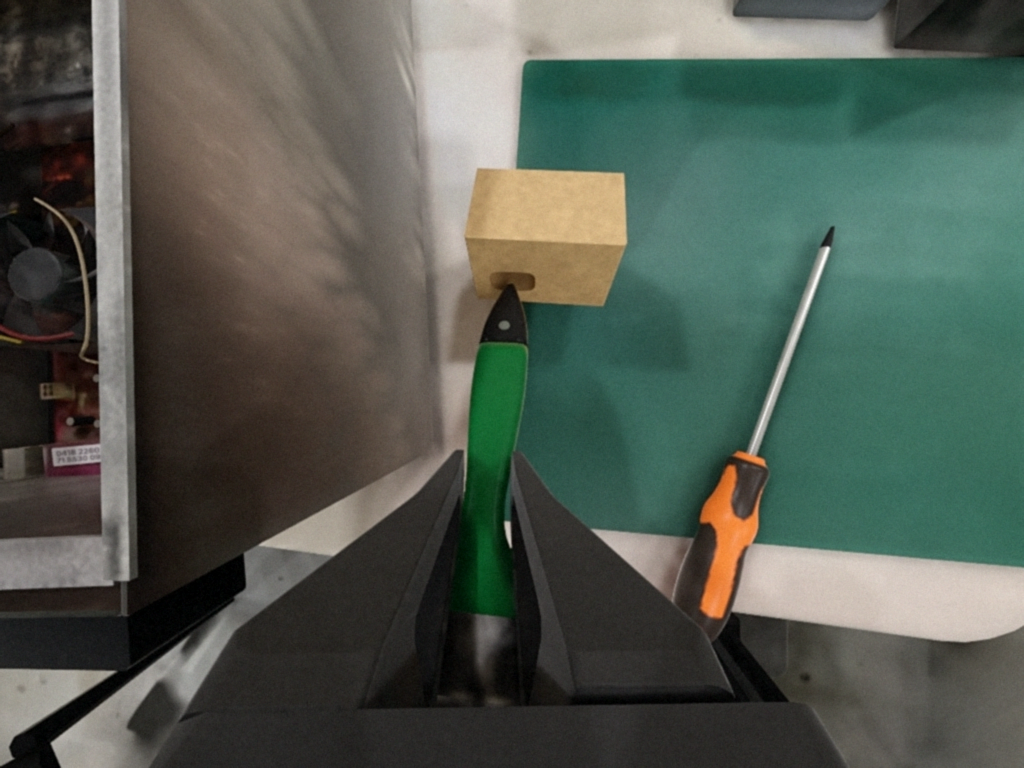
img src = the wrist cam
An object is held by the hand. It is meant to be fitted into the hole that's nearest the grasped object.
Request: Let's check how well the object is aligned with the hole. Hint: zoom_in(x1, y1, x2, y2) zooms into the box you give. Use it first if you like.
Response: zoom_in(430, 260, 590, 420)
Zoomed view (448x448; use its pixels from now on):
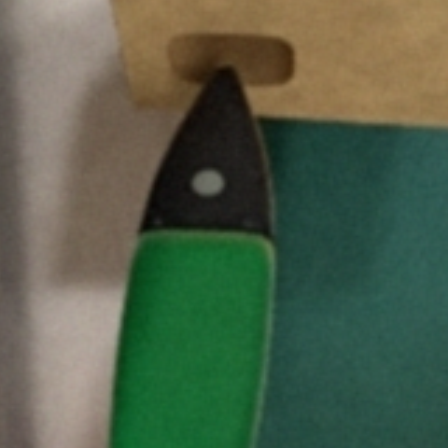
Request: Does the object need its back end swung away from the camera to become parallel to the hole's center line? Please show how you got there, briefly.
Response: Leading end at (227, 68)
50 mm back along its center line: (196, 320)
If it were straight, that would be at (196, 338)
The difference has a component of 15.2 px towards the camera
At about 2.57 px/mm, that's 15.2 / 2.57 = 5.9 mm
Its back end leans asin(5.9 / 50) = 7° that way, so its leading end points away from the camera
Final answer: yes
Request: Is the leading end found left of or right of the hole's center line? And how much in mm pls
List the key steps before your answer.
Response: Leading end at (227, 68), hole at (231, 60)
Gap along the axis ≈ 1.4 mm
Pushed straight in, it lands at (228, 61)
Its miss has a component of 2.5 px left
Scale that way ≈ 5.84 px/mm
Offset = 2.5 / 5.84 = 0.4 mm
Final answer: left, 0.4 mm
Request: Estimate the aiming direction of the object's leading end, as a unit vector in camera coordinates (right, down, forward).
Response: [0.09, -0.88, 0.48]
